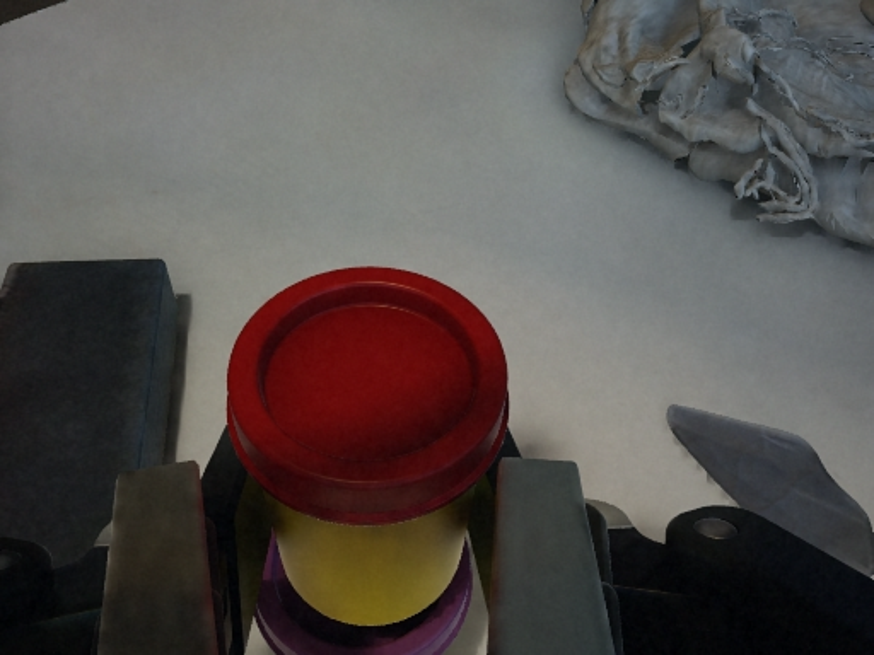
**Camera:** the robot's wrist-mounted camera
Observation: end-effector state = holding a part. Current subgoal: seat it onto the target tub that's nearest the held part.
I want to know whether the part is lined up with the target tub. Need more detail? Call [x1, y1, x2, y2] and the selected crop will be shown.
[150, 220, 560, 630]
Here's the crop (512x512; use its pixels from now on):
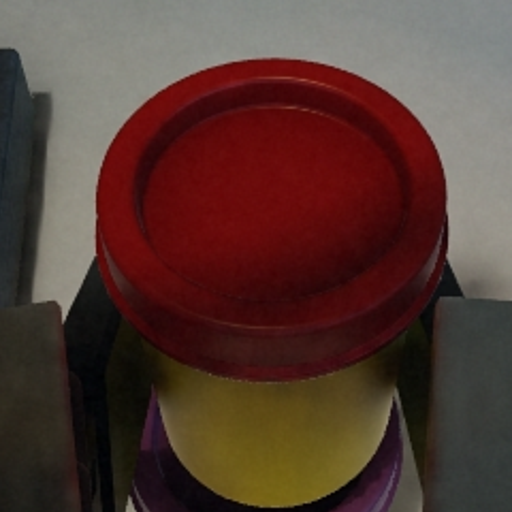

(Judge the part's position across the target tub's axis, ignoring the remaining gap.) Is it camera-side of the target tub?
Yes.

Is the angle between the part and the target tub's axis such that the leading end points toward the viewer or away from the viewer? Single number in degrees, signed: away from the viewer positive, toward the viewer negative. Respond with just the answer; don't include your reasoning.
+1

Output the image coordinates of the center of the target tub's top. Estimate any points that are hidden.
(264, 422)

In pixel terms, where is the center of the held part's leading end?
(277, 399)

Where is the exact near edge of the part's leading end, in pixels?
(281, 510)

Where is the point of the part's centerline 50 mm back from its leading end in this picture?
(274, 213)

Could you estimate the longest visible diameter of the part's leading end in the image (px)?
227 px

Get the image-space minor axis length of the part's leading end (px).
207 px

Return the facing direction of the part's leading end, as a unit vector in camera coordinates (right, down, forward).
[-0.05, 0.65, 0.76]

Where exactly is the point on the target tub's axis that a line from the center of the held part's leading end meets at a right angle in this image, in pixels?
(262, 381)

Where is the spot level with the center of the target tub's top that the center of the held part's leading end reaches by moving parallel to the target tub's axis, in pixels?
(278, 439)

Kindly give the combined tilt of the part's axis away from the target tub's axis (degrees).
1°
